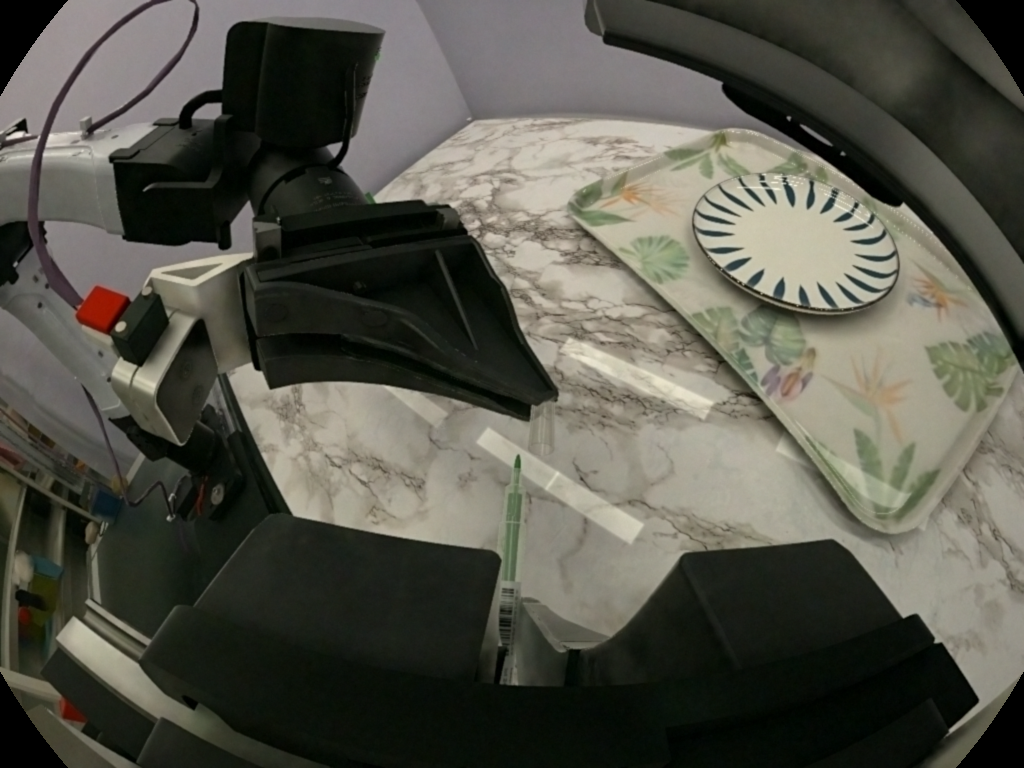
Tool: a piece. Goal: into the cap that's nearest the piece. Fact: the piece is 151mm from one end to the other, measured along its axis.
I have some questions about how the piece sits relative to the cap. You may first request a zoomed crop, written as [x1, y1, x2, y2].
[460, 410, 560, 510]
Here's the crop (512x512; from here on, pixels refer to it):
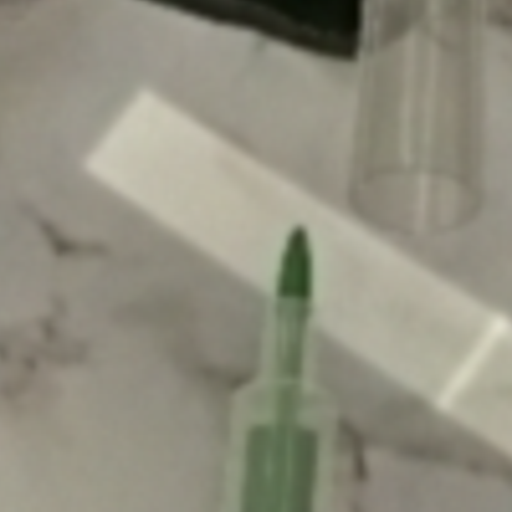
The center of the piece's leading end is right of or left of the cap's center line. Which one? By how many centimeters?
0.85 cm left
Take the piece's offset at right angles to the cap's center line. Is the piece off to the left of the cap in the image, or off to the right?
It's off to the left.
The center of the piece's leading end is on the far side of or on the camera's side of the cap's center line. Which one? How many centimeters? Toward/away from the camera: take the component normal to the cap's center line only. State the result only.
0.04 cm to the far side
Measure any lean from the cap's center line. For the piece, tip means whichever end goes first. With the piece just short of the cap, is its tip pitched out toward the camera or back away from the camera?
Out toward the camera
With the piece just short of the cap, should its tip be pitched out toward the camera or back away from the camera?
Back away from the camera
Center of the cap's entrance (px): [415, 201]
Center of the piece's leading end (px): [299, 225]
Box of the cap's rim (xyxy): [360, 172, 471, 228]
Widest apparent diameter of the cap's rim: 112 px
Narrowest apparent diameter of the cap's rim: 56 px
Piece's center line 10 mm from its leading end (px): [289, 353]
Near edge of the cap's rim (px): [418, 172]
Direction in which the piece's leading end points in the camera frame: [0.08, -0.88, 0.46]
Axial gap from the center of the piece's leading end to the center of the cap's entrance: 0.25 cm
